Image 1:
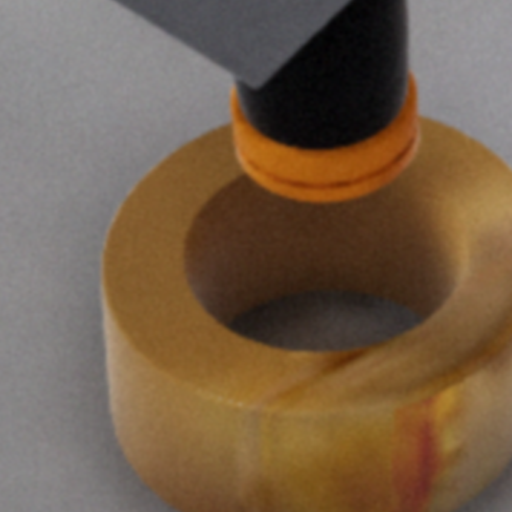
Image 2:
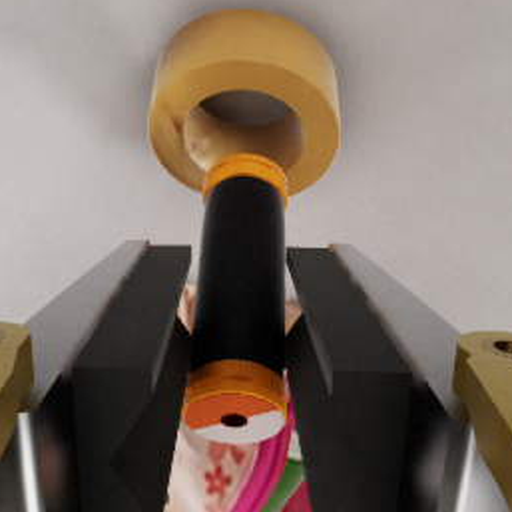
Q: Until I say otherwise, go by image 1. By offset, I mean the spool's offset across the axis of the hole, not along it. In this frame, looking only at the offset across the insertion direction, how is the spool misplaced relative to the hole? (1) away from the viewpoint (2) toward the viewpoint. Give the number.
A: 1
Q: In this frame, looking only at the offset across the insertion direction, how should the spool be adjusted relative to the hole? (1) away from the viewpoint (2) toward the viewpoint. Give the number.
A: 2
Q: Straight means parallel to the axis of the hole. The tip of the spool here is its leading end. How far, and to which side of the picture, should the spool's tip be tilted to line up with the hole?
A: 3.5° to the left
